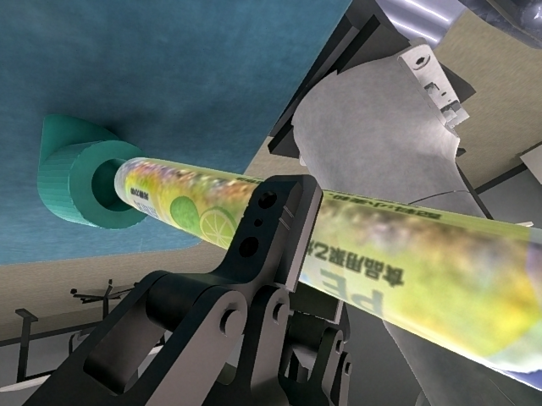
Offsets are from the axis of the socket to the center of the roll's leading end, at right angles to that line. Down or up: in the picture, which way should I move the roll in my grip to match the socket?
down
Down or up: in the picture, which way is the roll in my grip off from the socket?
up
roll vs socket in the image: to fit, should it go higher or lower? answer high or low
low
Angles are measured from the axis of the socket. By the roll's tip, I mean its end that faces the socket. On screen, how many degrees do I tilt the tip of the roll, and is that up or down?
8°, down
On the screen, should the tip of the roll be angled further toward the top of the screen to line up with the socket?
No
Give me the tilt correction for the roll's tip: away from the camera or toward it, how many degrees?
Toward the camera, 6°
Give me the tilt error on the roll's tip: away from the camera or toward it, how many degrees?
Away from the camera, 6°
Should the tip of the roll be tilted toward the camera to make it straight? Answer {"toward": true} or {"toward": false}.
{"toward": true}
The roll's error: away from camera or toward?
Away from the camera.
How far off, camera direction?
7 mm too far from the camera.
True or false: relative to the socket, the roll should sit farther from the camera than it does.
False
